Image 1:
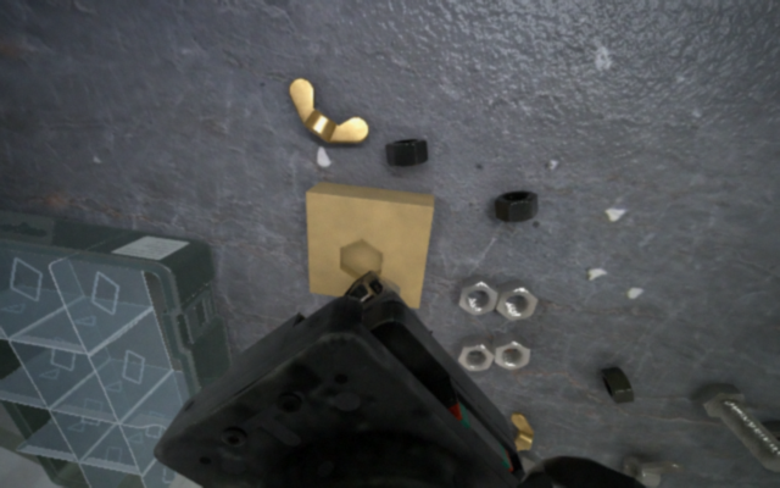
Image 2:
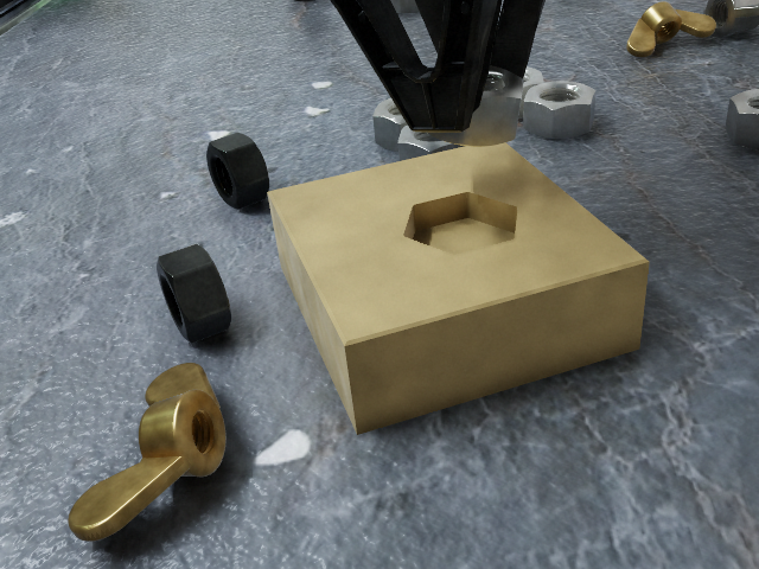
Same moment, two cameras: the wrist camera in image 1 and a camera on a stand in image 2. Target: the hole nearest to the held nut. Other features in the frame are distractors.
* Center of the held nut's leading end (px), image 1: (380, 292)
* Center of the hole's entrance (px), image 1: (360, 261)
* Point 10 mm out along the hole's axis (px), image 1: (357, 269)
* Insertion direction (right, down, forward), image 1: [0.13, -0.42, 0.90]
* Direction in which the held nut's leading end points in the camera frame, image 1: [0.18, -0.53, 0.83]
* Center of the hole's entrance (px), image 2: (461, 221)
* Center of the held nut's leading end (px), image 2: (469, 128)
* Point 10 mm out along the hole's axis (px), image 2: (459, 184)
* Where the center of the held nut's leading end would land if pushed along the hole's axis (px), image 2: (470, 186)
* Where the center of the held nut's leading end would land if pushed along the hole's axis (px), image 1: (384, 277)

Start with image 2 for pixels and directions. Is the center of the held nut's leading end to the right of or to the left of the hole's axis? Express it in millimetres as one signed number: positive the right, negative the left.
2.6

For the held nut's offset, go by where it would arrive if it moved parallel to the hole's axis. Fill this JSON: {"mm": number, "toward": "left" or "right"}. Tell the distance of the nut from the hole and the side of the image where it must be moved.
{"mm": 2.6, "toward": "left"}

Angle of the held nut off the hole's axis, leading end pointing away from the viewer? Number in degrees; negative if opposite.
-1

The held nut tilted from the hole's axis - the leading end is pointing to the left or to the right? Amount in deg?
Left, 8°

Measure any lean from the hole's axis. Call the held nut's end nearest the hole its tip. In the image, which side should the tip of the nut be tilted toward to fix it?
Right

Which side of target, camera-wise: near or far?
Far.

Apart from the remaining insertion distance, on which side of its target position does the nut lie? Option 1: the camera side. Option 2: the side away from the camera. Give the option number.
2
